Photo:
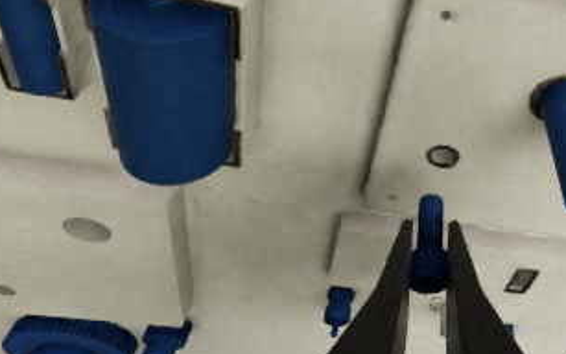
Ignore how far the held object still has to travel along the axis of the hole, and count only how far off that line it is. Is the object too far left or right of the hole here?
left

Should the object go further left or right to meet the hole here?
right

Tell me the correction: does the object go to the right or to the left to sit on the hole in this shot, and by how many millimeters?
To the right, 4 millimeters

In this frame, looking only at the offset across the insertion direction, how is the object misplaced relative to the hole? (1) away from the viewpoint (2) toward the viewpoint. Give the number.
2

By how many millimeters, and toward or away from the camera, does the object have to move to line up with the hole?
5 mm away from the camera.
